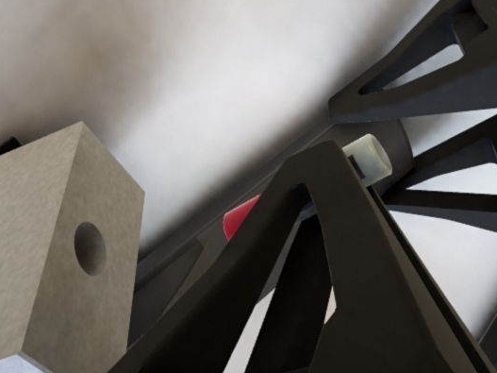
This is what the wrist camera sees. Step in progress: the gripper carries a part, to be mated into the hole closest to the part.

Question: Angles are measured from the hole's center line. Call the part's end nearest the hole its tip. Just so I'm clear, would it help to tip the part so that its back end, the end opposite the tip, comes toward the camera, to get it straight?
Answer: No
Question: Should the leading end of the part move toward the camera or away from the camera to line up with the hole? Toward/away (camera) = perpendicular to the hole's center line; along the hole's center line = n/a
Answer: Toward
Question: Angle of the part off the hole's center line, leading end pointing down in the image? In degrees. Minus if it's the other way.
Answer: 7.9
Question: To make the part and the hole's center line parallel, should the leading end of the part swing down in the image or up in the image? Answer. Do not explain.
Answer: Up
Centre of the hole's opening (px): (90,248)
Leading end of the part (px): (230,234)
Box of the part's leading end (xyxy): [218, 216, 242, 253]
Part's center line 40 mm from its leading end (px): (365,161)
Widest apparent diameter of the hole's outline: 55 px
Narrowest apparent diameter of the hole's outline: 31 px
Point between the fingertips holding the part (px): (326,168)
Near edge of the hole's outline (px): (75,253)
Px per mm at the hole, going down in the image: 4.0
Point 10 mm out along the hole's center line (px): (124,236)
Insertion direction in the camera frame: [-0.90, 0.39, 0.18]
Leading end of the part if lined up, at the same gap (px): (210,203)
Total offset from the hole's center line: 11.2 mm
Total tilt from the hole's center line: 11.5 degrees
